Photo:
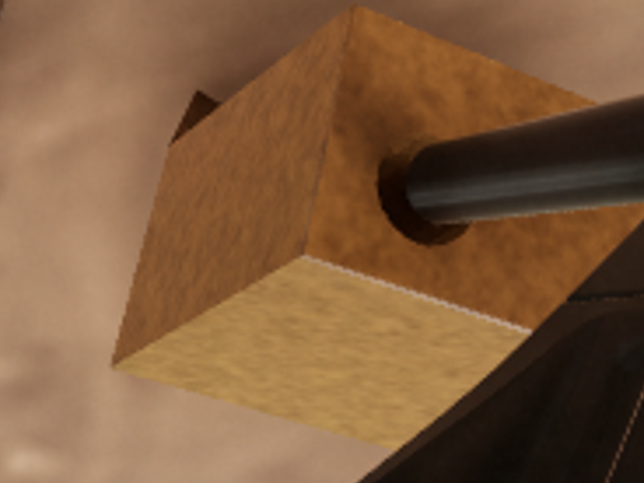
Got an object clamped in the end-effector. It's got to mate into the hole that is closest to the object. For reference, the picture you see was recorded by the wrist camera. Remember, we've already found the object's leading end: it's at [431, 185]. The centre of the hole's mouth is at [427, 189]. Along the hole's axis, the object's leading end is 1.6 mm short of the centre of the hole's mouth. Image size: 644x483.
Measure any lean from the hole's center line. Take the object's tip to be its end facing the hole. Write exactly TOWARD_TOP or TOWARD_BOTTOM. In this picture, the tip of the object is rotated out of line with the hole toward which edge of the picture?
TOWARD_TOP
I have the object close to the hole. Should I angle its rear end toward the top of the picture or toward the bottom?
Top
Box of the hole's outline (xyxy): [377, 134, 476, 246]
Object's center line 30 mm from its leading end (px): [611, 154]
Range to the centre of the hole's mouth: 18.7 cm
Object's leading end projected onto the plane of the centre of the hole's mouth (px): [424, 189]
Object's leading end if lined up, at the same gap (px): [435, 185]
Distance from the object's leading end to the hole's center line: 0.4 mm
